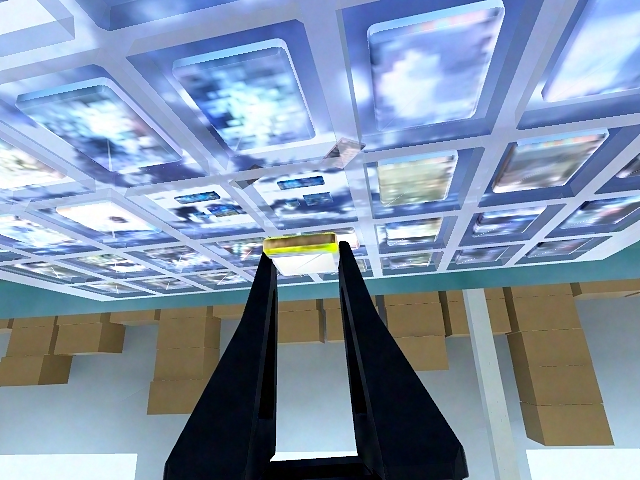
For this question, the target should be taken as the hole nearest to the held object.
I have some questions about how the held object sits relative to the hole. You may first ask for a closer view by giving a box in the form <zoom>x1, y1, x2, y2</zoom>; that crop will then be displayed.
<zoom>210, 110, 400, 300</zoom>
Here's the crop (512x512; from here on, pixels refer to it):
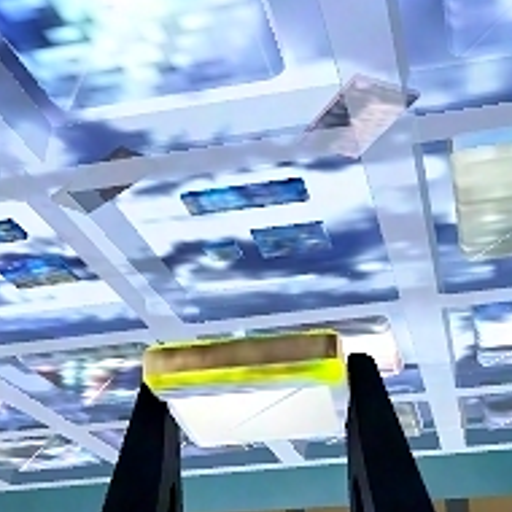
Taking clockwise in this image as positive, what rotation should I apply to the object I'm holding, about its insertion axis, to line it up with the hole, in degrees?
-5°
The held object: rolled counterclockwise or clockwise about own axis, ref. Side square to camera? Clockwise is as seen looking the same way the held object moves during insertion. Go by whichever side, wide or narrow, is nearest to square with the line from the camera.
counterclockwise
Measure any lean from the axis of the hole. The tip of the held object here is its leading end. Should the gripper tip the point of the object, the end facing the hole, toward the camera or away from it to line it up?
Toward the camera
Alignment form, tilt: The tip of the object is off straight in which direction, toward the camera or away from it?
The tip is off straight by 2° away from the camera.
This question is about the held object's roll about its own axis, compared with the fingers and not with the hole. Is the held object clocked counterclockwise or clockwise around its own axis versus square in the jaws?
counterclockwise
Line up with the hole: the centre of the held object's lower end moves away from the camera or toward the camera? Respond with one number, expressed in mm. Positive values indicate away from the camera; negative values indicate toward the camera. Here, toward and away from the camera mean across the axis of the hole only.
-8.4
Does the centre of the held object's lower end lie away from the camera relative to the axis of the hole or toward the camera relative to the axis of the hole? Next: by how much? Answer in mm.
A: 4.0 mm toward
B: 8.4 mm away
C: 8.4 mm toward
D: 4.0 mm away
B
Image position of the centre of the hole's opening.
(256, 253)
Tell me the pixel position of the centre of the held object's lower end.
(258, 376)
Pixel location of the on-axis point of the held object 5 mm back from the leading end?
(259, 409)
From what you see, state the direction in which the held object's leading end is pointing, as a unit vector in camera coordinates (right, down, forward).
[-0.05, -0.93, 0.37]
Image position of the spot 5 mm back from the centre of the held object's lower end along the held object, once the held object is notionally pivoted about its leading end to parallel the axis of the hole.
(259, 409)
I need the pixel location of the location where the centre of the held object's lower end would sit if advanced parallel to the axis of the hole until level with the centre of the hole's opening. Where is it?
(255, 277)
